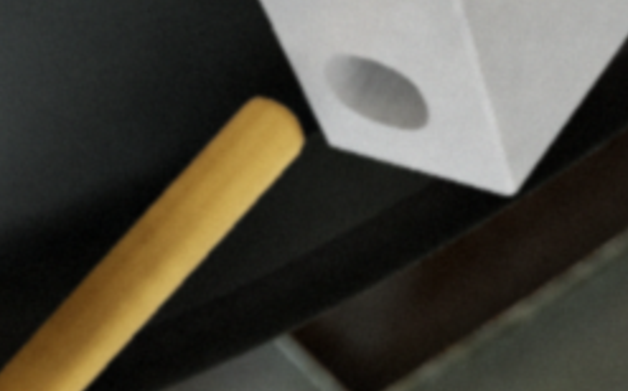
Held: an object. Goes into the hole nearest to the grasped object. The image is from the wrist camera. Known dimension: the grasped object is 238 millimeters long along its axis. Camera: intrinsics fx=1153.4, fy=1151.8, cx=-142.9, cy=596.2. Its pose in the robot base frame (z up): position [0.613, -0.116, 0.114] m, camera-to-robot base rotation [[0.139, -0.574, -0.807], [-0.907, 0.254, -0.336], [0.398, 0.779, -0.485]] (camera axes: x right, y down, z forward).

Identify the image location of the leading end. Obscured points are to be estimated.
(281, 118)
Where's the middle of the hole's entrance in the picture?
(375, 92)
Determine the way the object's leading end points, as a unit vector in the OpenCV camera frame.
[0.67, -0.73, -0.12]
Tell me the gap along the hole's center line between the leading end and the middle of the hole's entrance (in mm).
3.5 mm
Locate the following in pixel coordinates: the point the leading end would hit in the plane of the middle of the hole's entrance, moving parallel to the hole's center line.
(302, 87)
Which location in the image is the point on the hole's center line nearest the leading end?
(352, 125)
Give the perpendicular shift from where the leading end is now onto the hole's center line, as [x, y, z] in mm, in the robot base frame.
[4.3, -0.2, 8.0]
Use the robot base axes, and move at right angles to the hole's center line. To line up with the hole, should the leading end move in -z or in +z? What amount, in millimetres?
+z, 8.0 mm
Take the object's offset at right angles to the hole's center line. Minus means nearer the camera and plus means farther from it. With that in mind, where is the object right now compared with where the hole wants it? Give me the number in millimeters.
+6.9 mm
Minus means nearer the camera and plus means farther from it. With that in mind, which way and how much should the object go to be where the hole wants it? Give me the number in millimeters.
-6.9 mm
